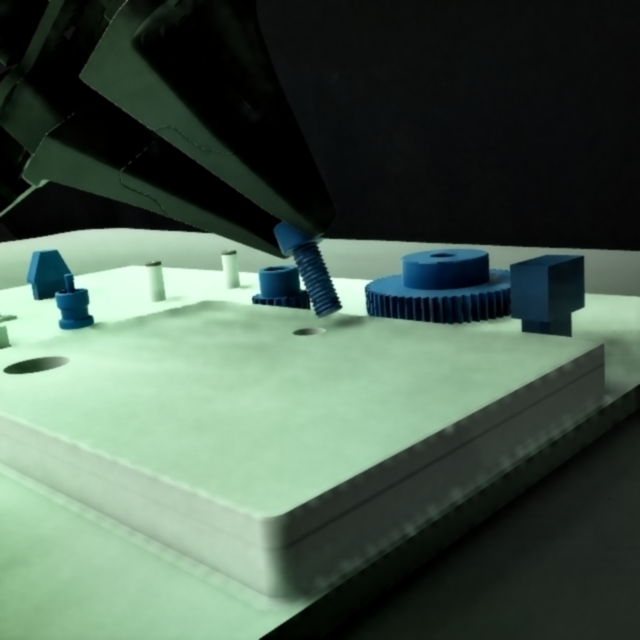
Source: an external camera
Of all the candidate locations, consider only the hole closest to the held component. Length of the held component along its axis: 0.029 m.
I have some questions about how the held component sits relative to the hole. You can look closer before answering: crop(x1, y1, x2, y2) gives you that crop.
crop(260, 210, 410, 360)
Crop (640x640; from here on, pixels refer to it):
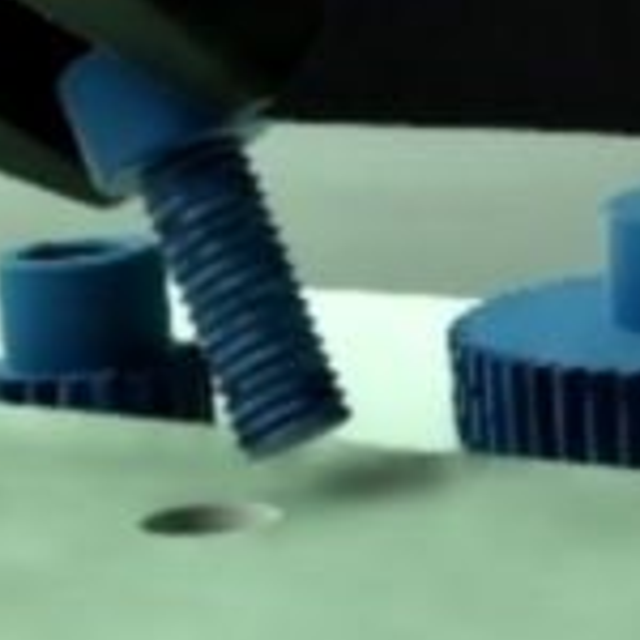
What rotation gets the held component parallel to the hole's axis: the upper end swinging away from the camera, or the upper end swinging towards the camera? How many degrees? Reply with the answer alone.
18.6° towards
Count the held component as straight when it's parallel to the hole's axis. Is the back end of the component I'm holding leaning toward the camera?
No.
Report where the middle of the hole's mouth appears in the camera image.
(210, 517)
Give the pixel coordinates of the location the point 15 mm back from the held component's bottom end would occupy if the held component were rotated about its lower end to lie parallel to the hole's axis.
(280, 216)
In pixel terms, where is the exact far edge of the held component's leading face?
(304, 444)
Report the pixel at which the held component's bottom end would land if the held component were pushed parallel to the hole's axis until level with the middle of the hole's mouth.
(304, 493)
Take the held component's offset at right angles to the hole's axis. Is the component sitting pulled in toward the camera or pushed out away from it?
Pushed out away from the camera, 5 mm.
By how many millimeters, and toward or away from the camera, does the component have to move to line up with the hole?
5 mm toward the camera.
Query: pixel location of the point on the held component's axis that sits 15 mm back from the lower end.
(215, 233)
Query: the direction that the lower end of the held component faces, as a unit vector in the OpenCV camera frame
[0.37, 0.92, -0.11]
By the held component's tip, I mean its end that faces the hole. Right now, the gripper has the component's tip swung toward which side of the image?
Right
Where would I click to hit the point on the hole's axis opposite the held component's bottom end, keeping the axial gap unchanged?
(204, 463)
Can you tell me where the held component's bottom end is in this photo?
(299, 439)
